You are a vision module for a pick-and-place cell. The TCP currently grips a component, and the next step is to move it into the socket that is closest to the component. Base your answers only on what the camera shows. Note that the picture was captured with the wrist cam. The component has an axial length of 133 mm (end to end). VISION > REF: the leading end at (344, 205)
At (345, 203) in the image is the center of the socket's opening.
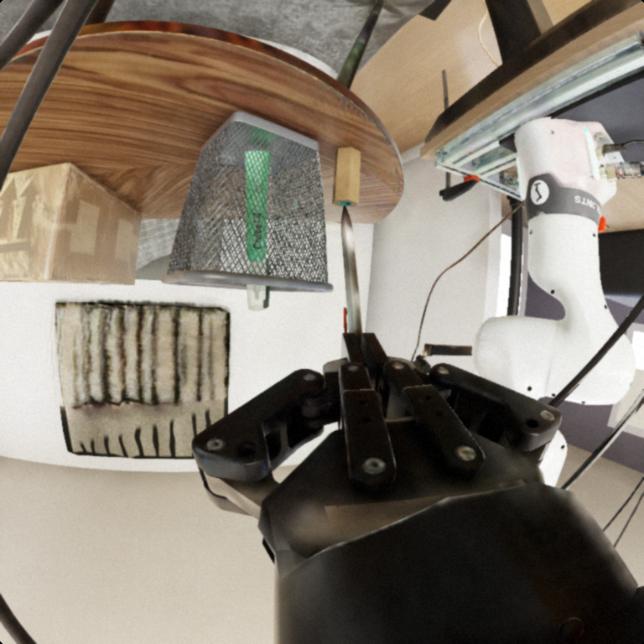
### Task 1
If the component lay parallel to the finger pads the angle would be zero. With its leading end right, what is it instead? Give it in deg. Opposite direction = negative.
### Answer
1

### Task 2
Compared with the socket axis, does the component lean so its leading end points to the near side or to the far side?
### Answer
Far side

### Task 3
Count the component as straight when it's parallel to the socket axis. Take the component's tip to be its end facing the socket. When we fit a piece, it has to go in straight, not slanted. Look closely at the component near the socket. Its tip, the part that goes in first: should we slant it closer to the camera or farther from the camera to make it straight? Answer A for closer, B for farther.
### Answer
A

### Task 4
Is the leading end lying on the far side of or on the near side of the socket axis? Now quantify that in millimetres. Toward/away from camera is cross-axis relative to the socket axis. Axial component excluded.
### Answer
Can't tell exactly from this view: probably between 5.0 mm to the near side and 6.0 mm to the far side. I'd look again from closer, or from another side.
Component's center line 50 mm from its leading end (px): (349, 260)
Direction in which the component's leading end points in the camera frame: [-0.03, -0.91, 0.41]
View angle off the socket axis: 73°
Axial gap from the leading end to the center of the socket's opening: 1.7 mm
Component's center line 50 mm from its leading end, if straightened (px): (340, 272)
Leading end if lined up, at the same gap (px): (345, 205)
